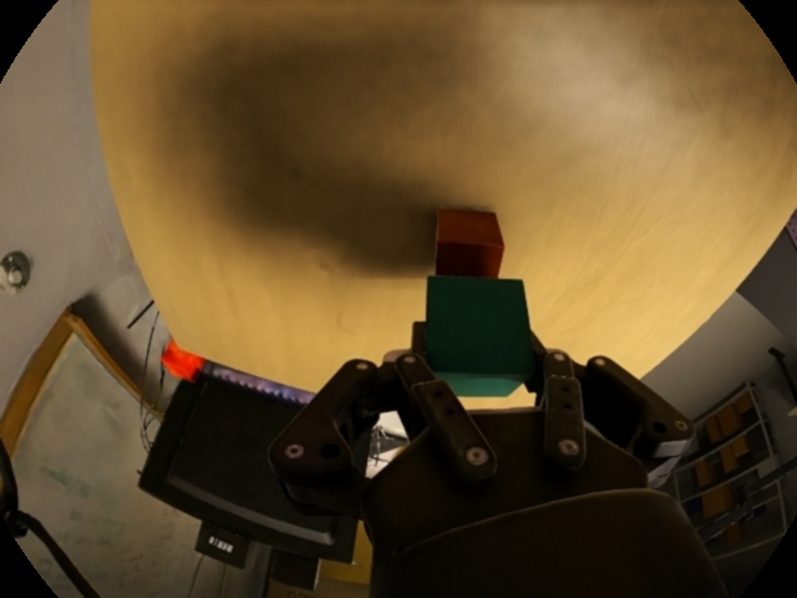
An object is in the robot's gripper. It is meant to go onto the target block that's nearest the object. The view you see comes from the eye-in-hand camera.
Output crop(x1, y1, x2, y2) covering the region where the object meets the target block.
crop(330, 200, 570, 440)
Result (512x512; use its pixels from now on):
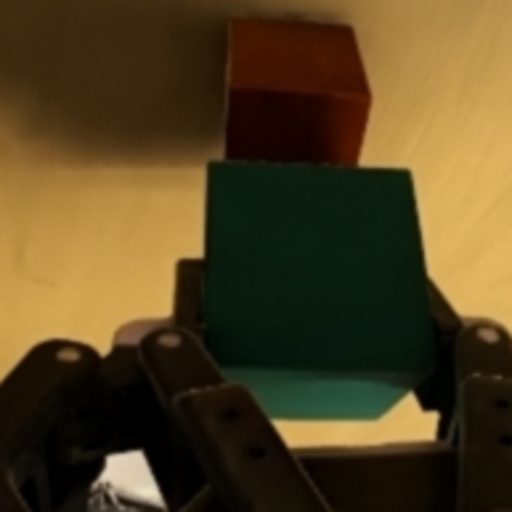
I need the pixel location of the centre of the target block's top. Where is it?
(294, 148)
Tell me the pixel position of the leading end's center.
(298, 214)
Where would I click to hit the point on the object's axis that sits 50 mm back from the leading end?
(303, 398)
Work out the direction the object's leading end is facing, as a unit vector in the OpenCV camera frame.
[0.08, -0.86, 0.50]
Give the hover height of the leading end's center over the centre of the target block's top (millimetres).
18.8 mm
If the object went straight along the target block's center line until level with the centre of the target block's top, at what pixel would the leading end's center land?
(295, 167)
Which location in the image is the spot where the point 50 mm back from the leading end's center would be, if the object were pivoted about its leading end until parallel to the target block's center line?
(305, 377)
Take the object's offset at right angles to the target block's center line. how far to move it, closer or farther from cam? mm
closer, 7.2 mm
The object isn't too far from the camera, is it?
Yes, it is.
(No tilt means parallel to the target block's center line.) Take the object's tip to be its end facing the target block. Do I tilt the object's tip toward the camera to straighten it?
No.
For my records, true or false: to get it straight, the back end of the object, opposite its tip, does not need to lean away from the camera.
True
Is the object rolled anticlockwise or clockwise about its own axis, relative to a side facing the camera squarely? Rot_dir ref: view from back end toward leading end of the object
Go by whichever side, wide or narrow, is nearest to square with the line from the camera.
clockwise
